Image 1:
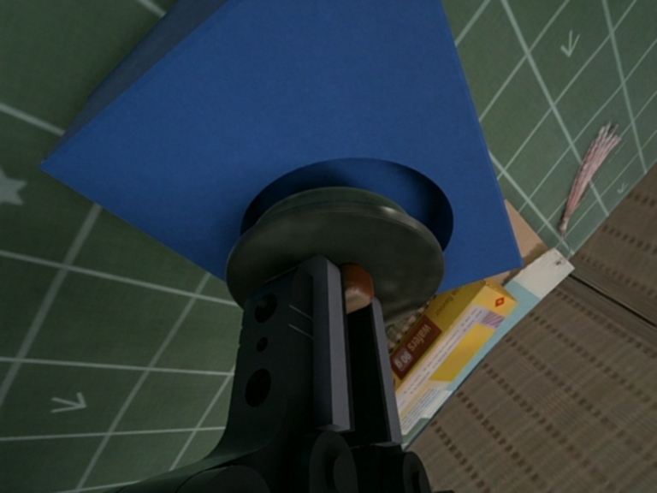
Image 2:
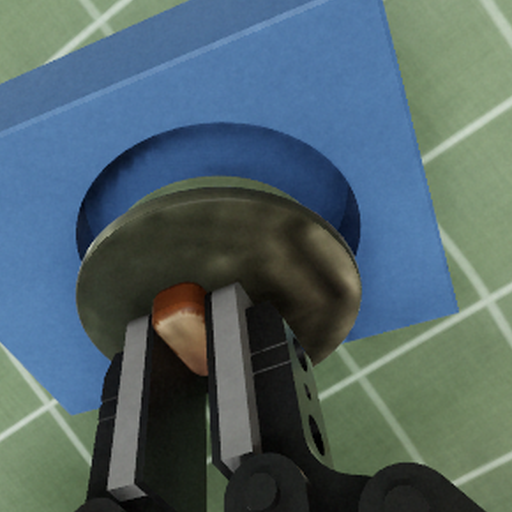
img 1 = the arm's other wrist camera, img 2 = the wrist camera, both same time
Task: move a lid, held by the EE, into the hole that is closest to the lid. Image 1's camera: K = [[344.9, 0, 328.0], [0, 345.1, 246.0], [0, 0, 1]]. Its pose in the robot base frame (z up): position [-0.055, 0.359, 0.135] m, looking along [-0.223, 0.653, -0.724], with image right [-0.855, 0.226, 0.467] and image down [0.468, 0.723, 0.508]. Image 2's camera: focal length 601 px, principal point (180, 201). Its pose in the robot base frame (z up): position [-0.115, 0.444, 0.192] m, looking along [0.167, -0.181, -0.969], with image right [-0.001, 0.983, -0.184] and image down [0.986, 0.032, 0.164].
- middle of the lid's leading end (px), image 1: (333, 248)
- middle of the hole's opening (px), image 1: (346, 244)
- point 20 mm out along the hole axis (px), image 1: (352, 301)
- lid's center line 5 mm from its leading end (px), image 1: (334, 261)
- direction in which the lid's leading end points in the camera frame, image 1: [-0.04, -0.77, 0.64]
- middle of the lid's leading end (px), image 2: (215, 263)
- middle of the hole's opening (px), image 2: (217, 245)
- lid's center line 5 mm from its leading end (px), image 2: (216, 278)
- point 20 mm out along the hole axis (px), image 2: (221, 313)
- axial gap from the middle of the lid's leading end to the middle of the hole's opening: 1.4 mm
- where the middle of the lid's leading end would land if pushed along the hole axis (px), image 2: (215, 259)
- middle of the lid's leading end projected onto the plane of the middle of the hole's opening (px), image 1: (333, 245)
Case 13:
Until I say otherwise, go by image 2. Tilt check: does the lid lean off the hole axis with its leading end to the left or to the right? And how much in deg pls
0°
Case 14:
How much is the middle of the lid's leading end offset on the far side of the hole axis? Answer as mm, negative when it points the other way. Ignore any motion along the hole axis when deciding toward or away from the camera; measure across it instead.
+4.1
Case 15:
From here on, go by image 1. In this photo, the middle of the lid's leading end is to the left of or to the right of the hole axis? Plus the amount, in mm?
left, 4.2 mm
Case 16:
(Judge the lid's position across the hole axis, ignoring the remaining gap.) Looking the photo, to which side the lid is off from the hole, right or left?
Left
